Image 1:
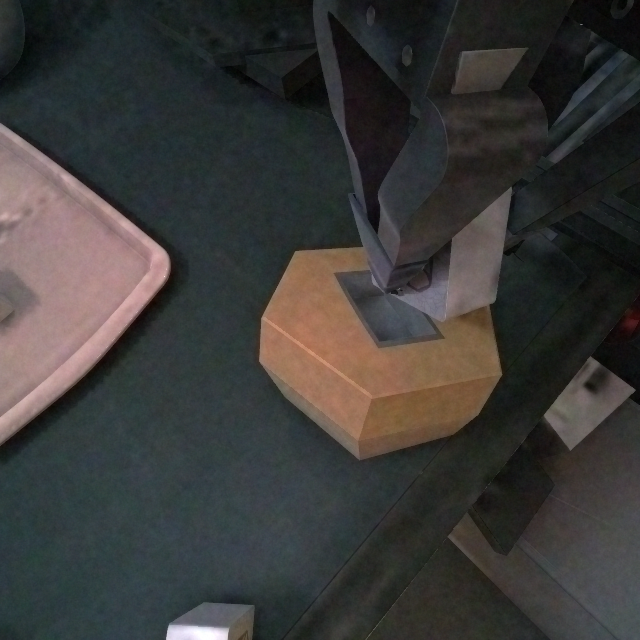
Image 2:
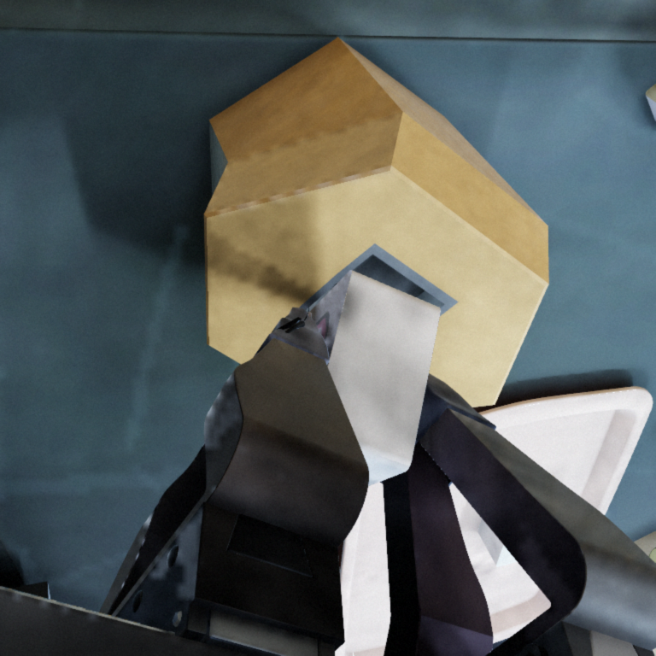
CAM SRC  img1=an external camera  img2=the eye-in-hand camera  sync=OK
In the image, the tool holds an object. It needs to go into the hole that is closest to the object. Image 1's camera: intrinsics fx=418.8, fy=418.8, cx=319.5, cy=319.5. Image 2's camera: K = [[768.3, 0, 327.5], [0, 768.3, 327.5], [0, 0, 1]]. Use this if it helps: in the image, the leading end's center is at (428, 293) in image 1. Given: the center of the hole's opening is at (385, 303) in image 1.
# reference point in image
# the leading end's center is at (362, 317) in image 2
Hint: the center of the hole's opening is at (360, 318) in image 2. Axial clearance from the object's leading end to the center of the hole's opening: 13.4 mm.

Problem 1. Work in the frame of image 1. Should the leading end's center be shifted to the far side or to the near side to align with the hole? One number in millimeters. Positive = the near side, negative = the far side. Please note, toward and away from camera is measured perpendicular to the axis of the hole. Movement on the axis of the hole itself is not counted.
-6.0

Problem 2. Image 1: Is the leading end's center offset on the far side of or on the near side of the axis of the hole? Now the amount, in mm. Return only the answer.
near side, 6.0 mm

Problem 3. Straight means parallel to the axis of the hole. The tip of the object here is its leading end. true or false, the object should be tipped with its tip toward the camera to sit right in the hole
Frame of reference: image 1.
false

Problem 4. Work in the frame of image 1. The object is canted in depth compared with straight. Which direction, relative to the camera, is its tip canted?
Toward the camera

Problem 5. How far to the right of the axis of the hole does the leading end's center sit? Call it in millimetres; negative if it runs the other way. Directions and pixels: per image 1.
13.5

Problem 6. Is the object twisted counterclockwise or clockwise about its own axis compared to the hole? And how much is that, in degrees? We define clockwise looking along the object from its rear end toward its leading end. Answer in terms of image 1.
counterclockwise, 10 degrees

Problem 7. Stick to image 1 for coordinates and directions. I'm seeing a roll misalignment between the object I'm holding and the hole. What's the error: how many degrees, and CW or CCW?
10° CCW

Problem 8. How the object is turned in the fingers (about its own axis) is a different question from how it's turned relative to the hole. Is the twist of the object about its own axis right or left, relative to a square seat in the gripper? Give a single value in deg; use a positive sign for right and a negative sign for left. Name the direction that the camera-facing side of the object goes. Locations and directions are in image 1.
7

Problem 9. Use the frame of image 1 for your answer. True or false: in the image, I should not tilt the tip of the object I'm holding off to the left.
False

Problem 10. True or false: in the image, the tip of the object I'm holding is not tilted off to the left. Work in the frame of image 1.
True
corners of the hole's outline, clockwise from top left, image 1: (338, 276), (391, 272), (438, 333), (378, 341)
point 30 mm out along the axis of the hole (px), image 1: (405, 231)
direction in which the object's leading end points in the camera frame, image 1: [0.06, 0.88, 0.47]
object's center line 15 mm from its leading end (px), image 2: (347, 376)
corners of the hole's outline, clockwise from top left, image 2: (282, 330), (371, 253), (446, 305), (351, 373)
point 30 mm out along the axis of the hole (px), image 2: (340, 412)
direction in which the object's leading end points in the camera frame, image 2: [0.23, -0.87, 0.44]
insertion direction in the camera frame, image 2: [0.18, -0.72, 0.67]
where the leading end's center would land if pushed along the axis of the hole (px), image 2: (370, 277)
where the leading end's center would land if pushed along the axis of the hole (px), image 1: (418, 323)

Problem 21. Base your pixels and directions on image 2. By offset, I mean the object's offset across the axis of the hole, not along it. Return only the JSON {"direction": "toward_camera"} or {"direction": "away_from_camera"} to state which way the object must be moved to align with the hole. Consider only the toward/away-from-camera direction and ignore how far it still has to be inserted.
{"direction": "away_from_camera"}
